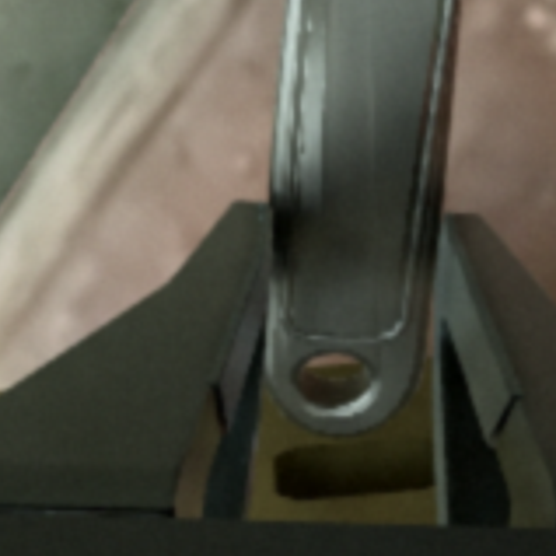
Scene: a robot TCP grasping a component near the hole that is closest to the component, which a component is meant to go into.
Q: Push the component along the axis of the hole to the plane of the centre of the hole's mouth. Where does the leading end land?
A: (336,461)
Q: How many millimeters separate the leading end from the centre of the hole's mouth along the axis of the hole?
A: 7.5 mm
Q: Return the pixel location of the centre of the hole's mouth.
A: (360,467)
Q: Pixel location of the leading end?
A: (336,426)
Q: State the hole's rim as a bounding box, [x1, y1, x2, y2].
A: [273, 436, 448, 500]
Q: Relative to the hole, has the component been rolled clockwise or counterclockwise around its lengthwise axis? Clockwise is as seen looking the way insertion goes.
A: clockwise
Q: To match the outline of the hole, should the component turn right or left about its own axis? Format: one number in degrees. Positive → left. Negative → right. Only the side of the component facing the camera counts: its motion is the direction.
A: -5
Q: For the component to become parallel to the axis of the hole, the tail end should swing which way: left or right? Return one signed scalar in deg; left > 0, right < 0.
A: 4
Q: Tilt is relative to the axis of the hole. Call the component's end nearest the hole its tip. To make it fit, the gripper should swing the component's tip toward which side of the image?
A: Right
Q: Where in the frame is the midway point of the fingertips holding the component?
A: (355,247)
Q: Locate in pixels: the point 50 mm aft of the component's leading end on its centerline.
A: (362,150)
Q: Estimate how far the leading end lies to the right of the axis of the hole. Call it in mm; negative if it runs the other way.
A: -3.6
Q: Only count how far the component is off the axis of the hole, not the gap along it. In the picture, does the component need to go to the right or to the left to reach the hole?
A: It needs to go to the right.
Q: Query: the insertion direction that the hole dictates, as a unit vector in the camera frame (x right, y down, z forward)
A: [-0.04, 0.83, 0.55]
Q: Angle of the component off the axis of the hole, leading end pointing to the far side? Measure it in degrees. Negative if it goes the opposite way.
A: -1
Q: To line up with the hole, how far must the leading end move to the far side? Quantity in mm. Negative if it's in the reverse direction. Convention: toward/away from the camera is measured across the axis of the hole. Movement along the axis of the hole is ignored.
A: -1.3
